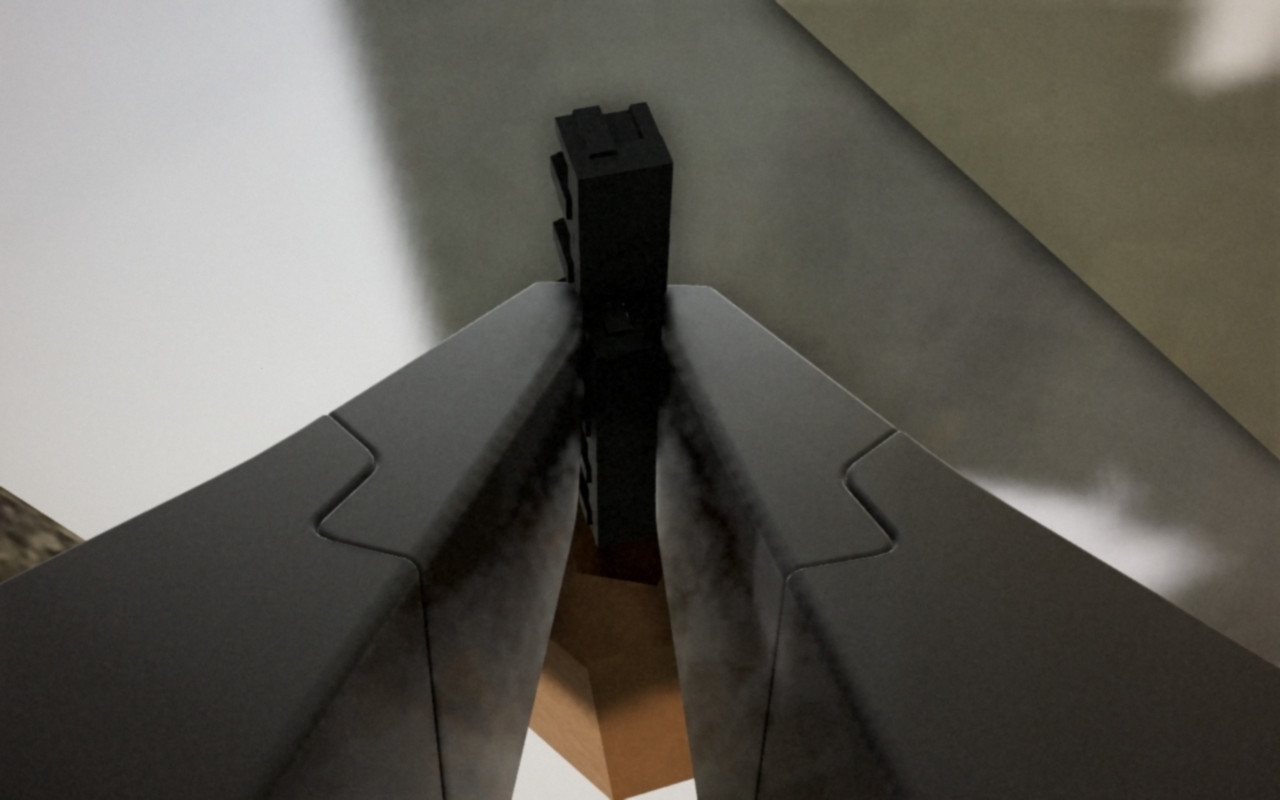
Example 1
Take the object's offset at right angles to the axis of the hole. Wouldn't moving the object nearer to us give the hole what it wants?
Yes
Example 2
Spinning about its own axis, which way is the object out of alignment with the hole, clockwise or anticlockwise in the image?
It's out anticlockwise.
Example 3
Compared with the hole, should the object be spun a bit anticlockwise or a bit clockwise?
clockwise
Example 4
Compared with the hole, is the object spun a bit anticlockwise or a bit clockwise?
anticlockwise
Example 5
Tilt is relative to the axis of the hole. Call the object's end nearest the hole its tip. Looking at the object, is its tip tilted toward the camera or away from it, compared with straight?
away
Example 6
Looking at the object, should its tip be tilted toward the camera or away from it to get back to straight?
toward
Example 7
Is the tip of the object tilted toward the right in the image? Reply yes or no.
no
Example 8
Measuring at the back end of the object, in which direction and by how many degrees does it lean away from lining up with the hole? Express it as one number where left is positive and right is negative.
-5°
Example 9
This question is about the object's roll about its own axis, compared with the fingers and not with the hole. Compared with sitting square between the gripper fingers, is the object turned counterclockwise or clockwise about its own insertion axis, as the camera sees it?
Counterclockwise
